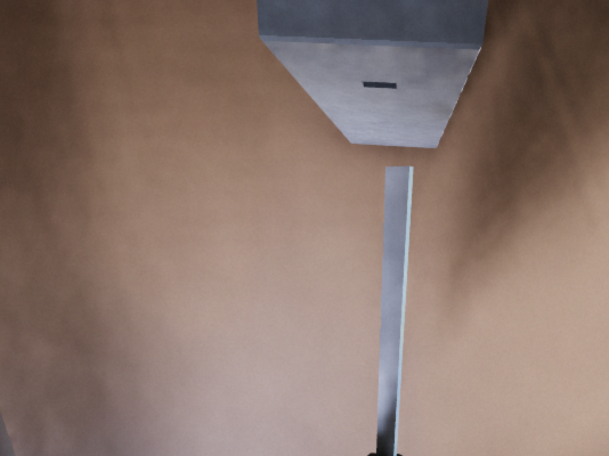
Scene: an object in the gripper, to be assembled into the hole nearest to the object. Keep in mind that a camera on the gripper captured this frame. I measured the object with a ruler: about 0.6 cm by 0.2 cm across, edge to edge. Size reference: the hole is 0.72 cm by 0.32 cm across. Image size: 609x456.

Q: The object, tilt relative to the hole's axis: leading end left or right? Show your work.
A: Leading end at [399, 166]
50 mm back along its center line: [390, 364]
If it were straight, that would be at [385, 365]
The difference has a component of 5.0 px right
At about 3.63 px/mm, that's 5.0 / 3.63 = 1.4 mm
Its tail end leans asin(1.4 / 50) = 2° that way, so its leading end points left
=> Left
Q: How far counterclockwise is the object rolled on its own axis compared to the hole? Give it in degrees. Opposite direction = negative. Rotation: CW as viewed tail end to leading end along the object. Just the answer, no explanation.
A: 25
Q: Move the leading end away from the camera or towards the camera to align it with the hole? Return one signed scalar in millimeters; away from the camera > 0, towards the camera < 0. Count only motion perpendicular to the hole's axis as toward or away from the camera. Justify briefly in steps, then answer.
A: Leading end at [399, 166], hole at [379, 85]
Gap along the axis ≈ 15.6 mm
Pushed straight in, it lands at [405, 85]
Its miss has a component of 1.1 px towards the camera
Scale that way ≈ 1.76 px/mm
Offset = 1.1 / 1.76 = 0.6 mm
=> 0.6
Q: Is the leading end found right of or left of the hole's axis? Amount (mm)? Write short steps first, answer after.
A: Leading end at [399, 166], hole at [379, 85]
Gap along the axis ≈ 15.6 mm
Pushed straight in, it lands at [405, 85]
Its miss has a component of 25.4 px right
Scale that way ≈ 4.76 px/mm
Offset = 25.4 / 4.76 = 5.3 mm
=> 5.3 mm right
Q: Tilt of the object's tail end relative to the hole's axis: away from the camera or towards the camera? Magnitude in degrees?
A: 1 deg away
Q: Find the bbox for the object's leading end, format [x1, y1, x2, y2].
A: [385, 166, 413, 167]
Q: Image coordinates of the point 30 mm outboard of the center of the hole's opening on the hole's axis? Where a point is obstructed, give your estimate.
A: [372, 231]
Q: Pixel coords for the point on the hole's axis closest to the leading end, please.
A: [375, 165]
